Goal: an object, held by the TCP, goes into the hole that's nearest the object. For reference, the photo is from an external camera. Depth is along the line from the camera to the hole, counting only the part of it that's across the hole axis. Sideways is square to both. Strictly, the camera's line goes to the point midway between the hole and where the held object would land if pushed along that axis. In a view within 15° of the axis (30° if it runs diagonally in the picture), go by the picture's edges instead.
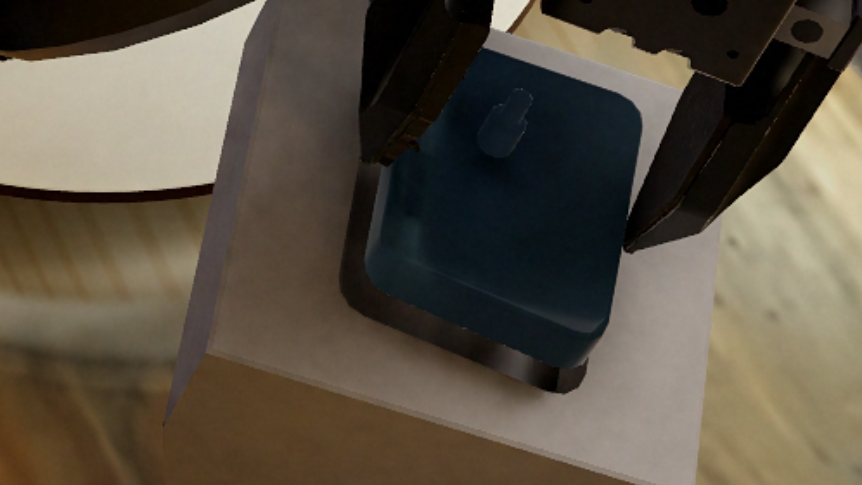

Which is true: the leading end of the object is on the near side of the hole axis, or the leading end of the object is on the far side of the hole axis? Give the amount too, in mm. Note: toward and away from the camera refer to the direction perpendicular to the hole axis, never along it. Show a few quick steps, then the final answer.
Leading end at x=496, y=214, hole at x=483, y=222
Gap along the axis ≈ 7.9 mm
Pushed straight in, it lands at x=481, y=236
Its miss has a component of 13.4 px to the near side
Scale that way ≈ 4.19 px/mm
Offset = 13.4 / 4.19 = 3.2 mm
Final answer: 3.2 mm to the near side
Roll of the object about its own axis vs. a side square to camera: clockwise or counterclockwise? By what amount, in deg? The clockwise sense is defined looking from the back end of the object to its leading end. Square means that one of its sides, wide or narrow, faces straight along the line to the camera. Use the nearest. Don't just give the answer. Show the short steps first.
Across its leading end, its midline runs from x=379, y=175 to x=610, y=253
Square to the camera, that would run from x=390, y=148 to x=601, y=280
So it's rolled about 17° counterclockwise
Final answer: 17° counterclockwise
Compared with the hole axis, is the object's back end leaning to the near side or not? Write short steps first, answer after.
If it were straight, the object would be seen about 38° from end-on
It's seen about 41° from end-on
Its back end leans 41 - 38 = 3° to the far side, so its leading end points to the near side
Final answer: No
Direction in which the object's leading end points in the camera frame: [-0.35, 0.58, 0.74]
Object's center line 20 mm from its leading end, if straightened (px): x=534, y=157
